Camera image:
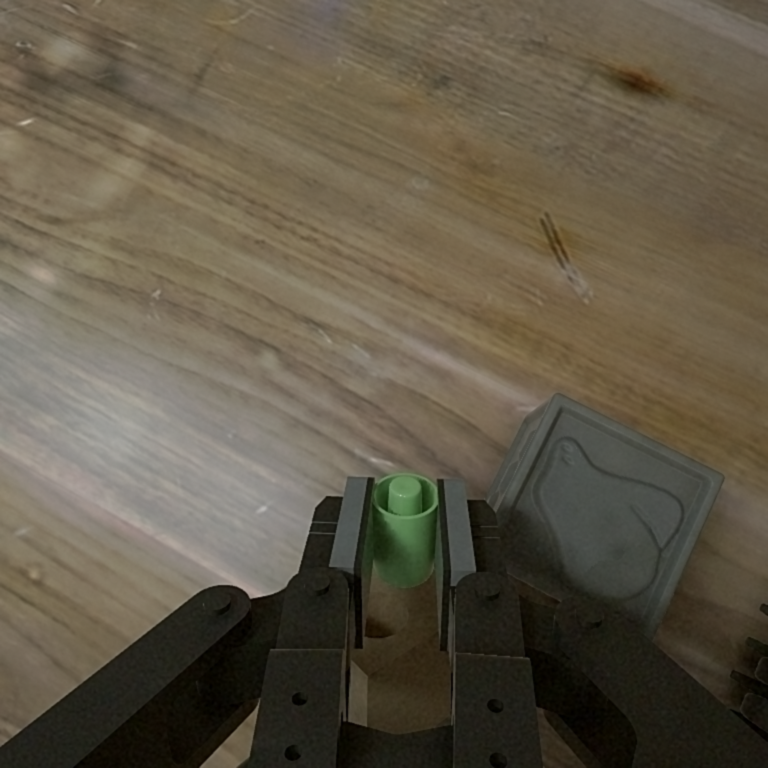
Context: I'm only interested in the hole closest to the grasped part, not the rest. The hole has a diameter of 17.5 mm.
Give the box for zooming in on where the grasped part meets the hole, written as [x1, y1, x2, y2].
[260, 440, 510, 690]
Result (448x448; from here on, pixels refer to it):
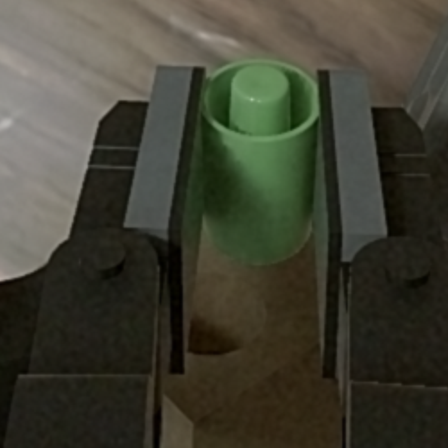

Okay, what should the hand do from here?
Tilt the grasped part's rear end 7° away from the camera, pivoting on its leading end. Move the grasped part 7.0 mm left. Then push it straight in.
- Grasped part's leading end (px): x=257, y=224
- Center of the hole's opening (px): x=208, y=312
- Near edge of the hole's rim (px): x=206, y=355
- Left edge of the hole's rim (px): x=150, y=310
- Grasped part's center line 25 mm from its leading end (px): x=260, y=92
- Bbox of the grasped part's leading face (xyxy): [203, 185, 311, 265]
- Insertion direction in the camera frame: [-0.02, 0.91, 0.41]
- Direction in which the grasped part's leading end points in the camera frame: [0.00, 0.85, 0.53]
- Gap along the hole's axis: 16.8 mm
